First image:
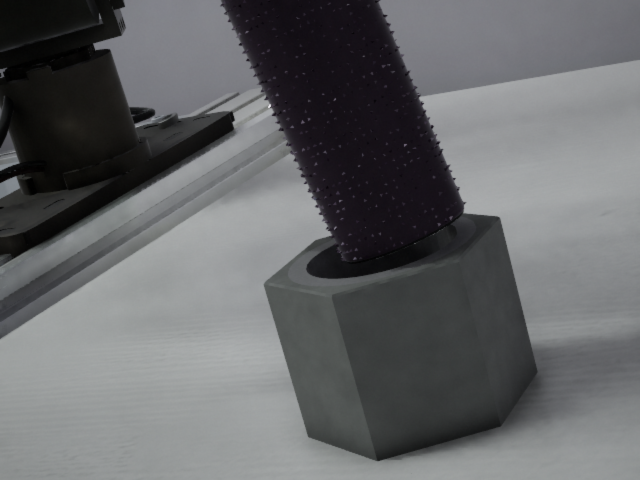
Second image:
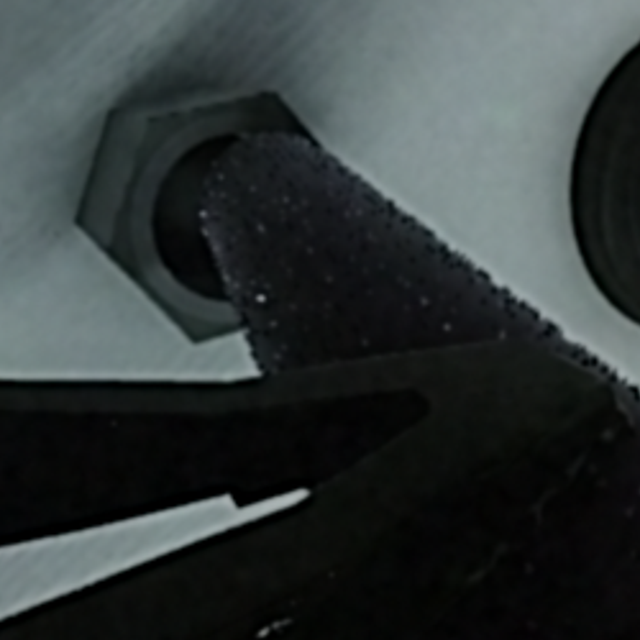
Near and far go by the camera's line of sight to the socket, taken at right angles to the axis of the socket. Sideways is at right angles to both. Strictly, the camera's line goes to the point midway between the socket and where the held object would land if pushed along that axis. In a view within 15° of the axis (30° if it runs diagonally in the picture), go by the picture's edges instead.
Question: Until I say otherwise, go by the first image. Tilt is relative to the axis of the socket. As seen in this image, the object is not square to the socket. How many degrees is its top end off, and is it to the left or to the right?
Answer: 9 degrees, to the left

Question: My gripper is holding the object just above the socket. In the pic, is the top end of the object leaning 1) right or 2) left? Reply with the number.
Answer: 2

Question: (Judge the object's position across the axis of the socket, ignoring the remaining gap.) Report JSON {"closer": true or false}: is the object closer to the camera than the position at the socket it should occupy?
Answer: {"closer": true}

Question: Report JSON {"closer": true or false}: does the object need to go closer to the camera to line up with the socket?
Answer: {"closer": false}

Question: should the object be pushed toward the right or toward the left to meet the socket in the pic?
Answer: toward the left

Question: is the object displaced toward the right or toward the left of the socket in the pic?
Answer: toward the right

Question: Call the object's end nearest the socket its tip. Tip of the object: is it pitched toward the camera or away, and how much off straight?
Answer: Toward, 6°

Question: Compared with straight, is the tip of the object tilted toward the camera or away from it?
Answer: The tip is tilted 6° toward the camera.

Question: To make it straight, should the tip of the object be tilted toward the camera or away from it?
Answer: The tip should be tilted 6° away from the camera.
